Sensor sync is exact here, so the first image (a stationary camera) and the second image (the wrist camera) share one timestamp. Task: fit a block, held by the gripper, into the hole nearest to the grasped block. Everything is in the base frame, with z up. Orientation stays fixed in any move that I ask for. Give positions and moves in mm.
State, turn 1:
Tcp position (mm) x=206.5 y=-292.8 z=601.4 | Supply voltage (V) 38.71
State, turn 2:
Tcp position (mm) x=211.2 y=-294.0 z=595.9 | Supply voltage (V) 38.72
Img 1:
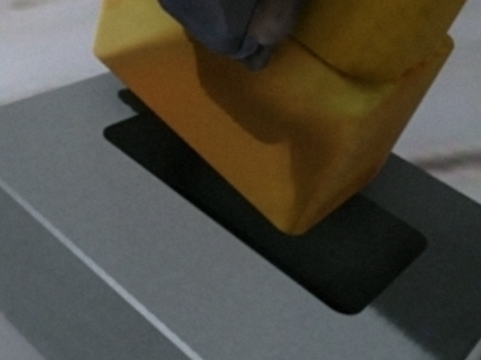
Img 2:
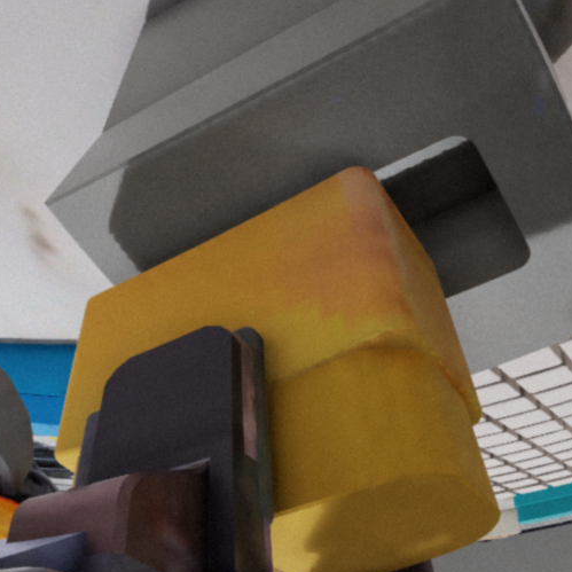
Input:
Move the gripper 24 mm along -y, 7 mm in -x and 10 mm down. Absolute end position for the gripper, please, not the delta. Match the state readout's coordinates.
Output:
x=204.2 y=-318.0 z=585.9
